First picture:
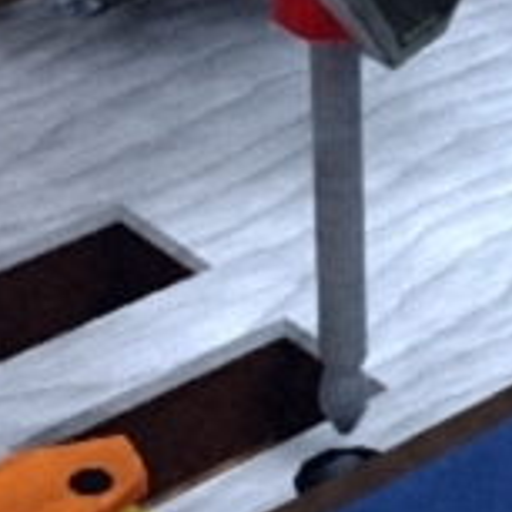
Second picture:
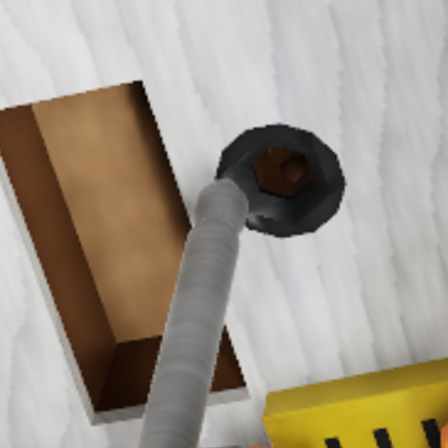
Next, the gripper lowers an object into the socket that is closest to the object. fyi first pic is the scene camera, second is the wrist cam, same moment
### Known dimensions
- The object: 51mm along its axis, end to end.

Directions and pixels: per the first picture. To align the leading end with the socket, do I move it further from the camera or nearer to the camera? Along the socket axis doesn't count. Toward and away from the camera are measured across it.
nearer
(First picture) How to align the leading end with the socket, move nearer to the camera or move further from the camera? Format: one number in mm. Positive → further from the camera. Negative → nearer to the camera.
-3.8
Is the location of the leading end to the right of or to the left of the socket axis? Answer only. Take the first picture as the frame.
left
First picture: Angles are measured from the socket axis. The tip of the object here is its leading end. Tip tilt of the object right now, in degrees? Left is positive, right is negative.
-3°
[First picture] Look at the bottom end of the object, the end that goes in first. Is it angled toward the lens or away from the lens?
away
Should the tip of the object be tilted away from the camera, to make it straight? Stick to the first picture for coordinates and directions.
No
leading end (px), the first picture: (345, 429)
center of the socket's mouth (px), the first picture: (355, 484)
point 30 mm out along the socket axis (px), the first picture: (370, 174)
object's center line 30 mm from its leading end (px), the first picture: (337, 126)
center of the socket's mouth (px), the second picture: (279, 181)
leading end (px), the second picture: (226, 185)
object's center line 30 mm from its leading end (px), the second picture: (172, 424)
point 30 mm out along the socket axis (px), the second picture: (231, 392)
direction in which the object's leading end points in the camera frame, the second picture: [0.18, -0.46, 0.87]
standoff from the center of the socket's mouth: 2.6 mm
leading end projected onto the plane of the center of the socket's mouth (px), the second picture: (230, 169)
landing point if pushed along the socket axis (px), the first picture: (344, 455)
